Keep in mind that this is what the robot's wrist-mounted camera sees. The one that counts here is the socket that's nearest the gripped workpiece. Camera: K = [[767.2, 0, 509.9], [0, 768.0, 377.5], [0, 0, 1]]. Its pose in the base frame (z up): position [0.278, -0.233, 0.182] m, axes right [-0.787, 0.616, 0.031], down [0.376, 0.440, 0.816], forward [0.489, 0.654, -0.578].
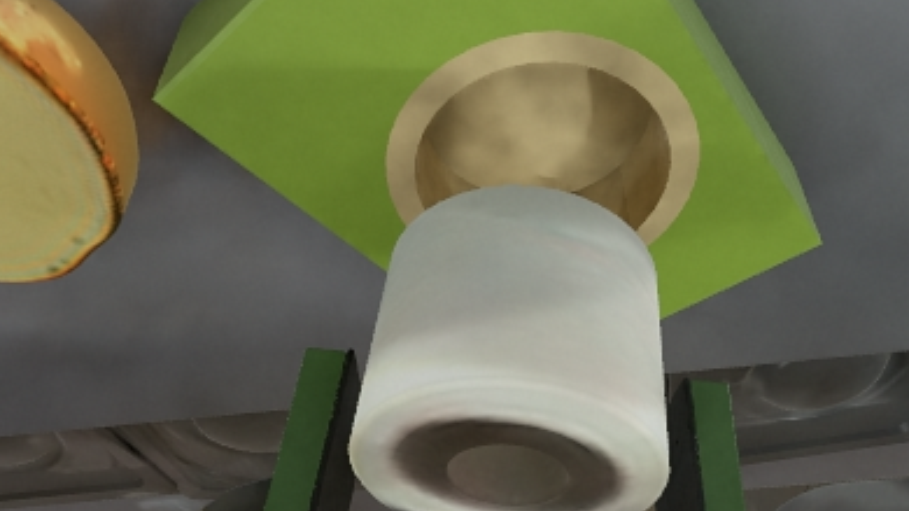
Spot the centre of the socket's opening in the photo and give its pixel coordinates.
(542, 178)
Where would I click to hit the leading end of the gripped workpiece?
(522, 288)
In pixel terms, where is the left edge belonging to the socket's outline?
(416, 188)
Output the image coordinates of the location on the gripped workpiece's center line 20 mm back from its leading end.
(516, 360)
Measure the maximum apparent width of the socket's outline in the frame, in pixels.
257
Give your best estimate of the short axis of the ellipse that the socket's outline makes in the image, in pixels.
203
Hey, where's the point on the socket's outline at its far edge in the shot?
(546, 266)
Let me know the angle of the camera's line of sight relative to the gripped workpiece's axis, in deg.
47
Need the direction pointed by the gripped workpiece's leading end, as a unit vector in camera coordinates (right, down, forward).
[0.07, -0.80, 0.60]
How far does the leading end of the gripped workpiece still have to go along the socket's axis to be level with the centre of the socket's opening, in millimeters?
36.4 mm
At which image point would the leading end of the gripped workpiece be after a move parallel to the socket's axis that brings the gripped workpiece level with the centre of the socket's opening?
(516, 176)
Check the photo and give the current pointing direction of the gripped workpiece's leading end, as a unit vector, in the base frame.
[-0.06, 0.08, -1.00]
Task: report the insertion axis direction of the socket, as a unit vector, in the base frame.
[0.00, 0.00, -1.00]
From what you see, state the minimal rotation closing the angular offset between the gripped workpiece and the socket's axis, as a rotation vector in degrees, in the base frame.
[-5, -3, 0]
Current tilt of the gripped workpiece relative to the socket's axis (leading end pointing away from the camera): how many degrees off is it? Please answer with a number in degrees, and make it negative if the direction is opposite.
2
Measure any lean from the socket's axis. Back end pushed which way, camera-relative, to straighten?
Away from the camera.
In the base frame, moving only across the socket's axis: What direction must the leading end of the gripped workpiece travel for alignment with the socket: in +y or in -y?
+y
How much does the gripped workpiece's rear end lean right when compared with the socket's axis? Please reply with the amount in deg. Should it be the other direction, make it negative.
-5
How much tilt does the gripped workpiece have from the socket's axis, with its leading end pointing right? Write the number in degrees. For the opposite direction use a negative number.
5
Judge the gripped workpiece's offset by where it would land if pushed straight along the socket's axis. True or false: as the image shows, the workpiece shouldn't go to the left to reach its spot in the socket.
True
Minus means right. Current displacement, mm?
6.4 mm
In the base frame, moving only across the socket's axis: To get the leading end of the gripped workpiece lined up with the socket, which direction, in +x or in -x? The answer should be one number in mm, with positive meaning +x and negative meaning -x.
-4.7
